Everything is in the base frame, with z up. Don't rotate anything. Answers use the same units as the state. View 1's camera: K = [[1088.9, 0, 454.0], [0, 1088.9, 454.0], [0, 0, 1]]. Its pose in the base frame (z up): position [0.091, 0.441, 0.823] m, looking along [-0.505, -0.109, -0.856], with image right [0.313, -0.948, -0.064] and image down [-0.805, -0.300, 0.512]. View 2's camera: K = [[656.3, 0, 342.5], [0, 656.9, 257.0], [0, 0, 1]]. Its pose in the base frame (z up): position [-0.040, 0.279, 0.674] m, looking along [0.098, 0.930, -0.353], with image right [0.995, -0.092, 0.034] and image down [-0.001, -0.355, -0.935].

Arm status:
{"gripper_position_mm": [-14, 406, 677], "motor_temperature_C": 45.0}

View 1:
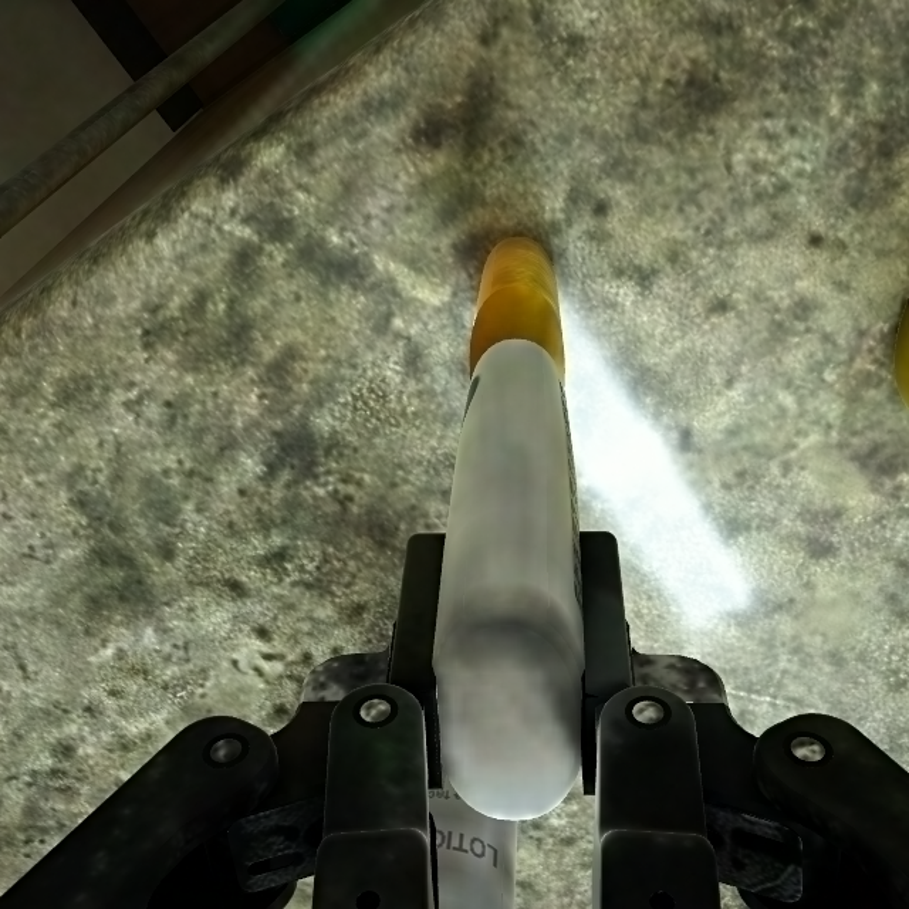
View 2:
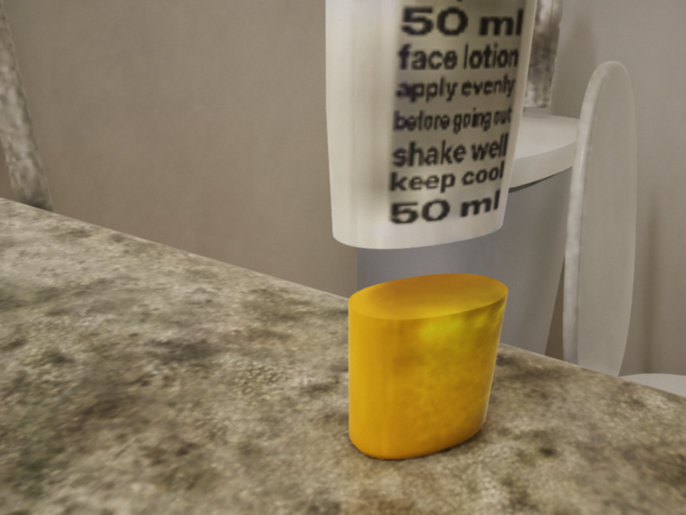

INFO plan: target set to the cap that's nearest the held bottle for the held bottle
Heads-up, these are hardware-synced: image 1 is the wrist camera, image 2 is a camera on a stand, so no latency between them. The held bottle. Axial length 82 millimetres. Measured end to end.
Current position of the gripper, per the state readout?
[-14, 406, 677]
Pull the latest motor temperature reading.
45.0 C
